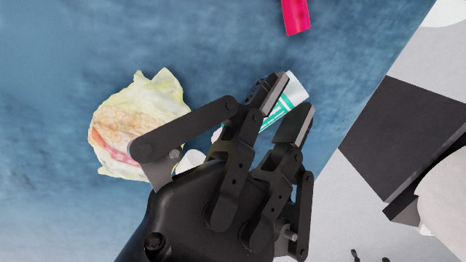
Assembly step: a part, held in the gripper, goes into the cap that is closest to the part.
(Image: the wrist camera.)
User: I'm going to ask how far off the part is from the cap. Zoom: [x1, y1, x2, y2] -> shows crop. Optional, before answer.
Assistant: [160, 110, 260, 210]
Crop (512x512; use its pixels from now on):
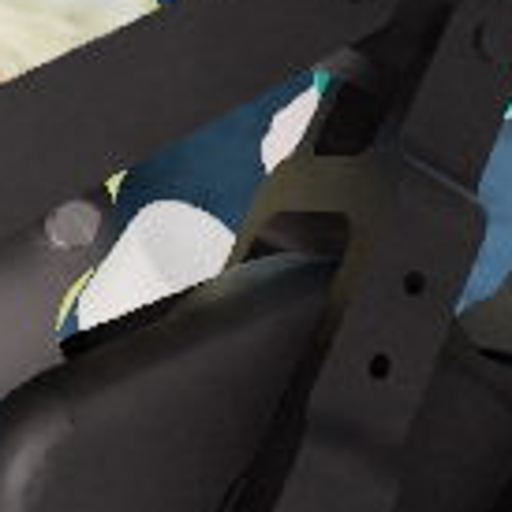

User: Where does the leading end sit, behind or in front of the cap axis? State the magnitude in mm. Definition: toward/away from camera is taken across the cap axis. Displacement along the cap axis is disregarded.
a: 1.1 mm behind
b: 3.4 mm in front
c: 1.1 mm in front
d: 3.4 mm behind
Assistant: b

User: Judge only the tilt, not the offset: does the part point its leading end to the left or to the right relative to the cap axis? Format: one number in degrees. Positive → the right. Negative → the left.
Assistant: -12.4

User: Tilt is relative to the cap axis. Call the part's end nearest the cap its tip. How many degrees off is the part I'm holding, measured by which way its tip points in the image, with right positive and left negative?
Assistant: -12.4°
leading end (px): (298, 177)
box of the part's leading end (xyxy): [260, 134, 334, 222]
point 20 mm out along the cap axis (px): (252, 180)
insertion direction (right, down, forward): [-0.59, 0.71, 0.39]
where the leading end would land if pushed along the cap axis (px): (215, 279)
